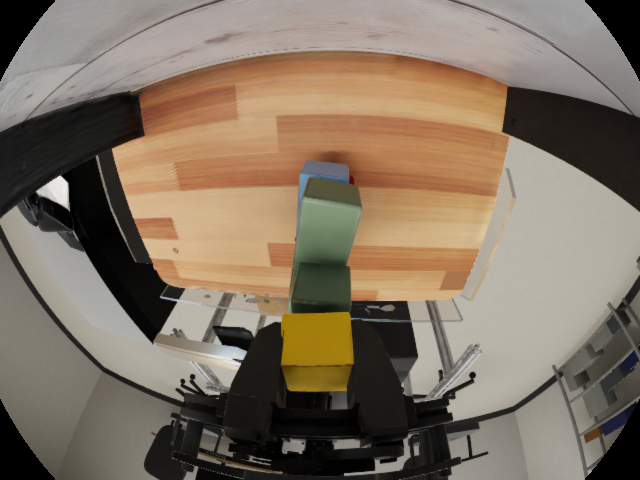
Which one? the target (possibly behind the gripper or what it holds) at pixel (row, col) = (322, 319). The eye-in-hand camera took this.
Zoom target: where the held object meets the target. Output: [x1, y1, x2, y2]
[260, 280, 400, 420]
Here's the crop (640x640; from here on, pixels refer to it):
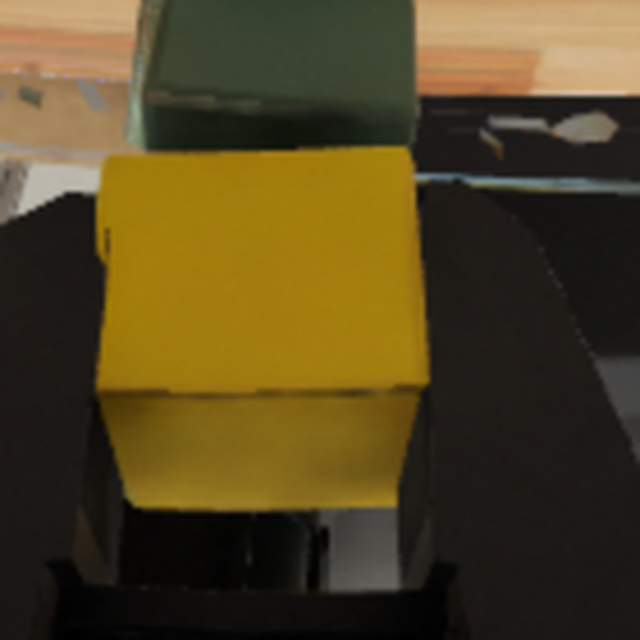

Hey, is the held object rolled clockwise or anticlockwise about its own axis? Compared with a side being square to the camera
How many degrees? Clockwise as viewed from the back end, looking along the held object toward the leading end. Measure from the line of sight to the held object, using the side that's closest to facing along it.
anticlockwise, 5°

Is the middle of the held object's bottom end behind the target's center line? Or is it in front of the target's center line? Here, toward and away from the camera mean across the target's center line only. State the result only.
in front

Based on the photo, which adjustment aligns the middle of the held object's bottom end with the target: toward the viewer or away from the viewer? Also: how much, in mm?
away, 1.9 mm

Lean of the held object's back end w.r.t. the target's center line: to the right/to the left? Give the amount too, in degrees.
right, 4°

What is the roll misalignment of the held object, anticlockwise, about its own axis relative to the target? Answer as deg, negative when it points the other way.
6

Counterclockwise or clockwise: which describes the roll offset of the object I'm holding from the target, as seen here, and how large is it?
Counterclockwise, 6°.
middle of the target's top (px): [272, 194]
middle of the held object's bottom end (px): [266, 232]
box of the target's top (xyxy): [137, 92, 420, 275]
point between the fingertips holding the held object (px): [264, 252]
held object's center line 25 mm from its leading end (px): [261, 449]
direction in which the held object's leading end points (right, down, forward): [0.01, -0.57, 0.82]

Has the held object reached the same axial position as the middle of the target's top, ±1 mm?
no
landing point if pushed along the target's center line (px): [271, 183]
